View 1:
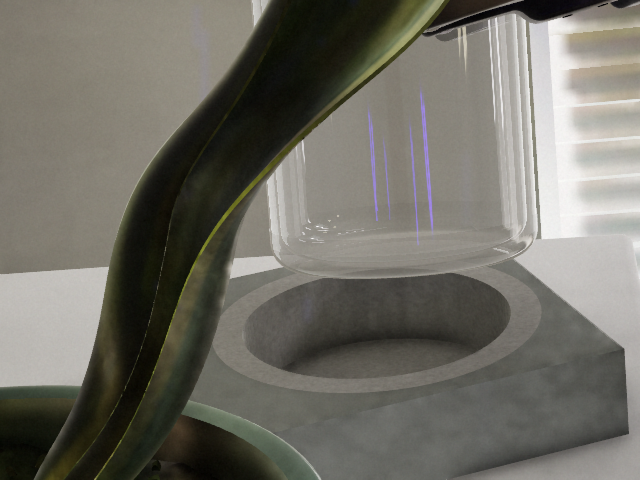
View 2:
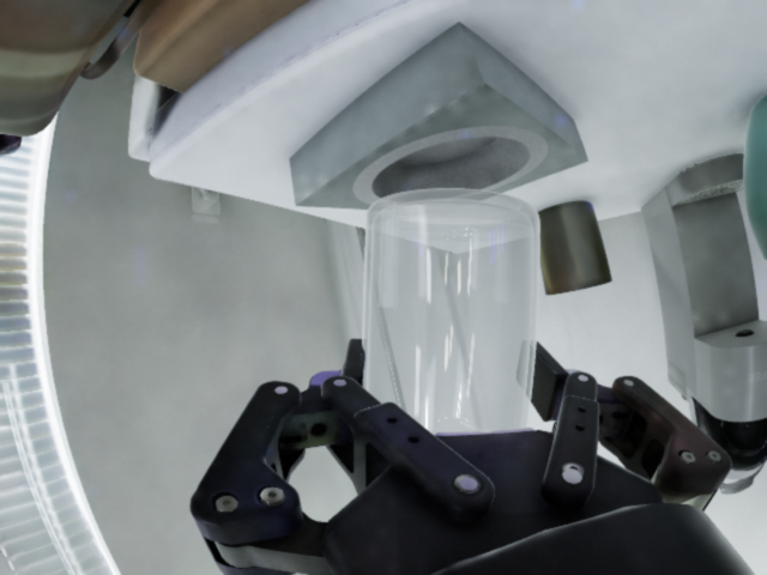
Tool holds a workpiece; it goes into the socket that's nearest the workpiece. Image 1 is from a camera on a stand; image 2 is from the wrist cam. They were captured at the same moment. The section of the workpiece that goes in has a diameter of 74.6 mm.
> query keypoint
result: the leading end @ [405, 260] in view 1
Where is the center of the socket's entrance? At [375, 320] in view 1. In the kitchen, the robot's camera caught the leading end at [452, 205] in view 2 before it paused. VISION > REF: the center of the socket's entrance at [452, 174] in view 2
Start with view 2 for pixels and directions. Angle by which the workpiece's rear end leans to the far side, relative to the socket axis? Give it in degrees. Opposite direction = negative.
2

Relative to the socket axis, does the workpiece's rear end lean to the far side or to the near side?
Far side

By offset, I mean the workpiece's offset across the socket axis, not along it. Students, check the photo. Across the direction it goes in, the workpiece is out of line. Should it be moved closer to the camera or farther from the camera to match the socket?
Farther

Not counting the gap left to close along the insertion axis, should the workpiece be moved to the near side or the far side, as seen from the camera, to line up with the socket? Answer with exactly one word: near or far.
far
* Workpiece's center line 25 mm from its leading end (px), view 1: [399, 171]
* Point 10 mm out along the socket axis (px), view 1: [372, 288]
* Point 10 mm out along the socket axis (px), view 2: [457, 194]
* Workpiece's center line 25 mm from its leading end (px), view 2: [452, 263]
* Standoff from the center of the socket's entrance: 17.2 mm
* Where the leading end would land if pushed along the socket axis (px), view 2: [443, 169]
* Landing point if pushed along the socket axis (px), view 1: [410, 316]

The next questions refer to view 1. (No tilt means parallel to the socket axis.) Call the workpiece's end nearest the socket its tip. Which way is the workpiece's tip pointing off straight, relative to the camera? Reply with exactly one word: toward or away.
toward

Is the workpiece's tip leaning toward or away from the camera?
It's leaning toward the camera.
